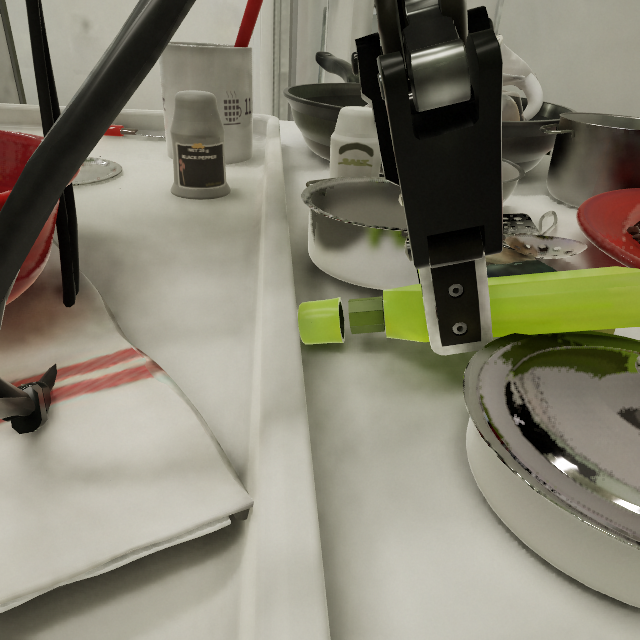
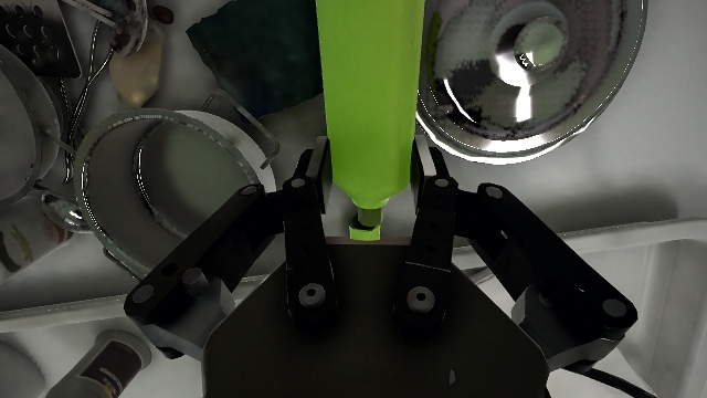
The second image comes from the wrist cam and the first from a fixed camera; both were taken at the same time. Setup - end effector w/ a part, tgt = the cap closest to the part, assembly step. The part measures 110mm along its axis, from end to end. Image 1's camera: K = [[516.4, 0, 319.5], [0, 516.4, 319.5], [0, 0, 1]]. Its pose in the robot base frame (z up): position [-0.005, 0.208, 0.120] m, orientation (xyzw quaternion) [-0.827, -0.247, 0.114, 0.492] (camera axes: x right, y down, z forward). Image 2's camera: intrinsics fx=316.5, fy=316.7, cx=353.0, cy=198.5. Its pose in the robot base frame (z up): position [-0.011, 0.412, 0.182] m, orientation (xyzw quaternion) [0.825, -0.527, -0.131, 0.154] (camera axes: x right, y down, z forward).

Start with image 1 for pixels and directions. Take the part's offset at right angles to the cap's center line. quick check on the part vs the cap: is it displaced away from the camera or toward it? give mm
toward the camera, 5 mm
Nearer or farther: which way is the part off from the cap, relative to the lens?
Nearer
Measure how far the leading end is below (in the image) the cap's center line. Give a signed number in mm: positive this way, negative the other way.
-1
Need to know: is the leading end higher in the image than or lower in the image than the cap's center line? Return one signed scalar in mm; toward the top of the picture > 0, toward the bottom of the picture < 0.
1
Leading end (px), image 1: (350, 316)
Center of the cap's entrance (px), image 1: (341, 320)
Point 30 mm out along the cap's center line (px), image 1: (413, 313)
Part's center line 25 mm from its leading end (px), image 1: (411, 311)
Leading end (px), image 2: (370, 218)
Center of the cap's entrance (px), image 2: (364, 221)
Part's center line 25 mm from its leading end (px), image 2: (370, 182)
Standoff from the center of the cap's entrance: 4 mm
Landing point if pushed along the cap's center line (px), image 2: (370, 224)
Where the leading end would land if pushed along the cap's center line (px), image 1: (340, 317)
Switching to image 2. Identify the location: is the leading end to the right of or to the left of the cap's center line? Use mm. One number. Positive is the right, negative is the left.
3
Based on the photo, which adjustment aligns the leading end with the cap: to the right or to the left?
Left
